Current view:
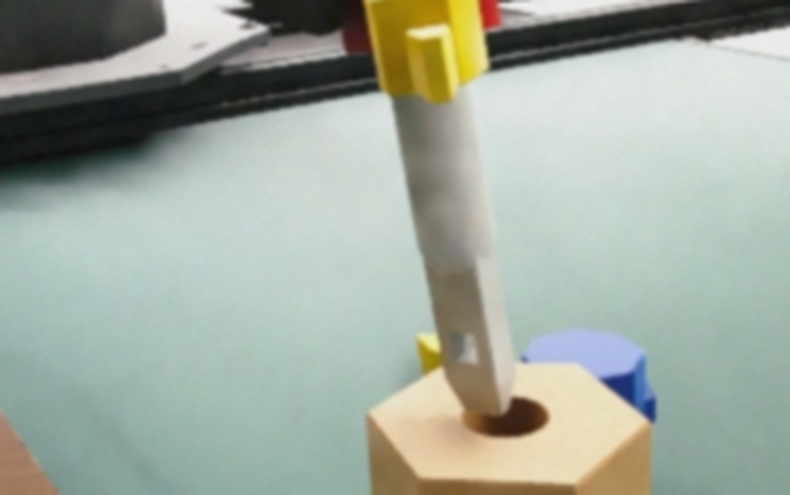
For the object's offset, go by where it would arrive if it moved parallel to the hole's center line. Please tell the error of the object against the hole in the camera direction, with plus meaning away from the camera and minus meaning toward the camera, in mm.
-1.2 mm

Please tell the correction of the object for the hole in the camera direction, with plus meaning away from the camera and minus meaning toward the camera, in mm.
+1.2 mm

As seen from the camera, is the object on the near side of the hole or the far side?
near

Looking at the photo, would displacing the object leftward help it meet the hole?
No

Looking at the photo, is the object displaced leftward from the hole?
Yes

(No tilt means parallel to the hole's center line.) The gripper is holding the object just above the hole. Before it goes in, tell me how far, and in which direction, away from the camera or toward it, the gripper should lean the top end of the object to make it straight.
5 degrees, toward the camera

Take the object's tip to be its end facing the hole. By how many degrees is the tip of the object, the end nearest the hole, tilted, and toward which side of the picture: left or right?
7° to the right

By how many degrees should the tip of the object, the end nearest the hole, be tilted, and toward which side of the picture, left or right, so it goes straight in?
7° to the left

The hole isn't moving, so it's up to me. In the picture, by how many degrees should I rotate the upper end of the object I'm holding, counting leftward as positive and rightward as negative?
-7°
